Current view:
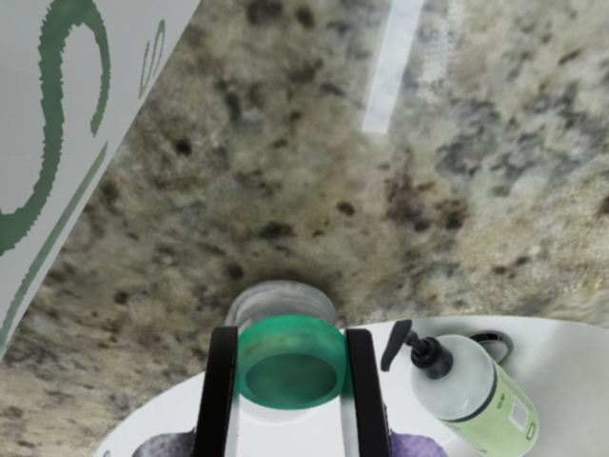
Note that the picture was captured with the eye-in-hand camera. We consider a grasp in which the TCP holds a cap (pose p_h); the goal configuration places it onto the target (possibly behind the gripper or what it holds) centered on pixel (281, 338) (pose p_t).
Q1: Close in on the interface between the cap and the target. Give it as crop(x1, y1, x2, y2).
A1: crop(180, 210, 420, 450)
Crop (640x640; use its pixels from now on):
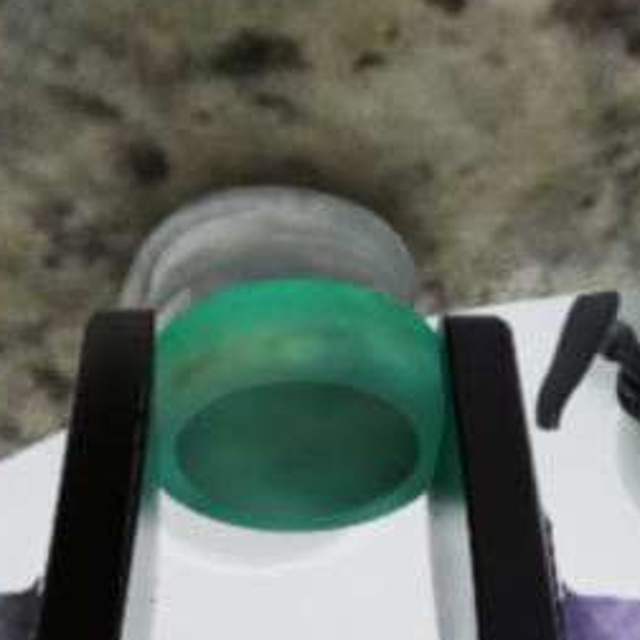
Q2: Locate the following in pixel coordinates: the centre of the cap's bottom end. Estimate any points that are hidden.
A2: [297, 374]
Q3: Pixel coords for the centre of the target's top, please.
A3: [271, 342]
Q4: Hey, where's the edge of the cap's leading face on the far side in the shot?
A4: [295, 459]
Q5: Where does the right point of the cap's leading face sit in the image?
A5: [447, 374]
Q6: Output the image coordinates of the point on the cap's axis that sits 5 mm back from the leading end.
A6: [297, 417]
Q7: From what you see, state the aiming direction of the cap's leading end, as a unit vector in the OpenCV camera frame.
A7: [-0.03, -0.64, 0.77]
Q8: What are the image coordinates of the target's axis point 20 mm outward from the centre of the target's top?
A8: [266, 517]
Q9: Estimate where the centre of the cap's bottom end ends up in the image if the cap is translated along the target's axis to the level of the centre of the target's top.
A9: [297, 331]
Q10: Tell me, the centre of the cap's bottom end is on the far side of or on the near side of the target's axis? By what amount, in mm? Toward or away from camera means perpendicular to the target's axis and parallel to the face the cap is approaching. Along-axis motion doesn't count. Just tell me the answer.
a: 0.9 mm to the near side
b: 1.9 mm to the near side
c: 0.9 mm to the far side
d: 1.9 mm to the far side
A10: b
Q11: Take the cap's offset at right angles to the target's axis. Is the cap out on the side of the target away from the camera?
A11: No
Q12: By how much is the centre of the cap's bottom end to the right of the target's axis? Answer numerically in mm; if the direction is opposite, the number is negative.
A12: 2.8
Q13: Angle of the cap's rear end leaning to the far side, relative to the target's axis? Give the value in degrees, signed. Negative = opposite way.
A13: 0
